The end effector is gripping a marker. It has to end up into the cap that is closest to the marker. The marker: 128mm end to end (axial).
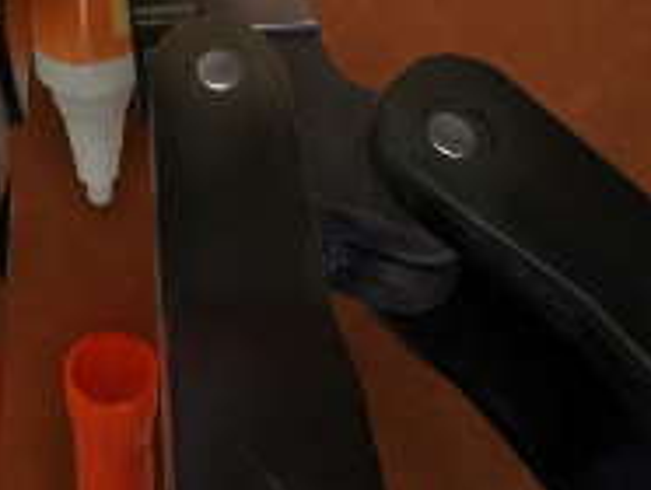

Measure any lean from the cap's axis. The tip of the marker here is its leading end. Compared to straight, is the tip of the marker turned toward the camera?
No
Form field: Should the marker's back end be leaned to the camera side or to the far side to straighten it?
The back end should be leaned 8° to the far side.
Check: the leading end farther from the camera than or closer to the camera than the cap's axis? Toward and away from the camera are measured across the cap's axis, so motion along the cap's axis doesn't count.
closer
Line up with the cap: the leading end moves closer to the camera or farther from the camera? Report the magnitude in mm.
2 mm farther
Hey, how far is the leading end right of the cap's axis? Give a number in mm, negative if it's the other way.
-1
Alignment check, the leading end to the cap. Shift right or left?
right
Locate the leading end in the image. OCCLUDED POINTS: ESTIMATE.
(100, 199)
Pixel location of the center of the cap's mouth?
(111, 367)
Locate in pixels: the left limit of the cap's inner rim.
(71, 369)
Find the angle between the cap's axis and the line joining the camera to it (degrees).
46
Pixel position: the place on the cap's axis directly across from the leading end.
(105, 192)
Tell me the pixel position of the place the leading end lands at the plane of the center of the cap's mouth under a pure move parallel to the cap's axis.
(106, 376)
